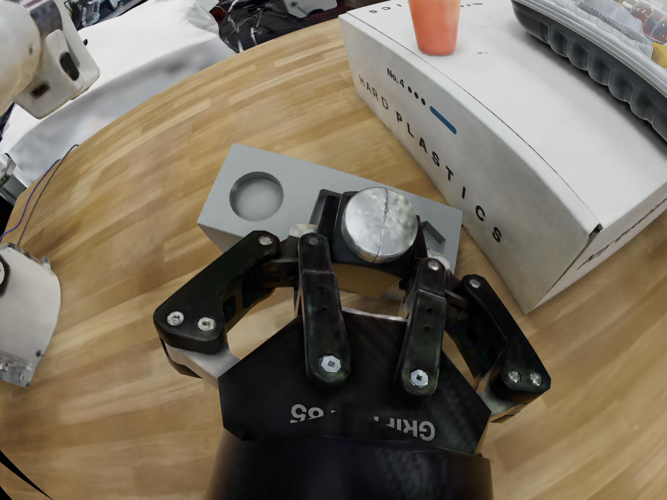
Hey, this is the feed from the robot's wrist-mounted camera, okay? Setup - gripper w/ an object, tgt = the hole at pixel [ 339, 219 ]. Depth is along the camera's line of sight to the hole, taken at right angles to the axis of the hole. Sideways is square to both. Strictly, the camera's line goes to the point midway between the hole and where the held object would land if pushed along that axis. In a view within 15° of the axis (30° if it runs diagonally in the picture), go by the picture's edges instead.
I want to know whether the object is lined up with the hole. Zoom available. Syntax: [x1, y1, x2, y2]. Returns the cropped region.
[220, 80, 530, 390]
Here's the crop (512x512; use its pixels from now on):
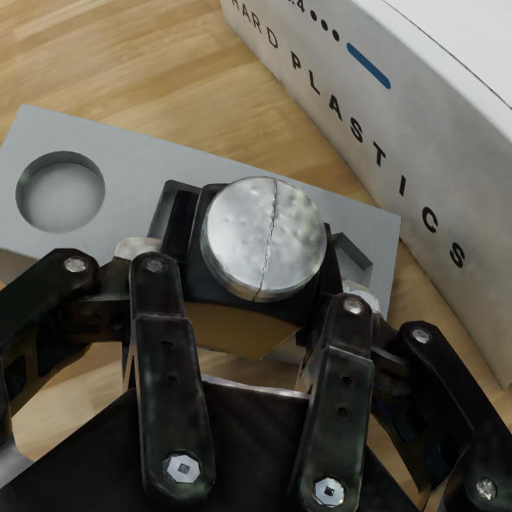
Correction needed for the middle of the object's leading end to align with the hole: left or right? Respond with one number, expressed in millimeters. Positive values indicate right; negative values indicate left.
-19.3
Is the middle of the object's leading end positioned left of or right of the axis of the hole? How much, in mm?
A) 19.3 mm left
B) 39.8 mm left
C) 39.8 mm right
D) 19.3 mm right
D
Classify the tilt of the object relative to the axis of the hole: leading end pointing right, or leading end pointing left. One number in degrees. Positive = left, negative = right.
-1
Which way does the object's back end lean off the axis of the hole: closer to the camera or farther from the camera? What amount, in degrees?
farther, 1°
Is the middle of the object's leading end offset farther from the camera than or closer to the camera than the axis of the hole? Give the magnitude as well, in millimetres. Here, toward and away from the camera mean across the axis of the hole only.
closer, 25.3 mm
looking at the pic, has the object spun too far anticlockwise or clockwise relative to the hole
anticlockwise
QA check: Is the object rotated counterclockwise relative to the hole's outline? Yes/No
Yes
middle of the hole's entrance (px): (197, 230)
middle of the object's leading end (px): (222, 303)
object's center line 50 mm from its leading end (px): (250, 256)
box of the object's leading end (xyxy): [163, 247, 277, 361]
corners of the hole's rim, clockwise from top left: (166, 177), (253, 203), (231, 287), (138, 259)
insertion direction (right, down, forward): [-0.10, 0.27, 0.96]
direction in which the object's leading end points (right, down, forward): [-0.09, 0.29, 0.95]
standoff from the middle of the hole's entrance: 9.0 mm
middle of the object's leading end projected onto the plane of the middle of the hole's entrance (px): (218, 309)
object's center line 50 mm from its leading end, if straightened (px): (251, 259)
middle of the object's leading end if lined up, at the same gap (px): (200, 221)
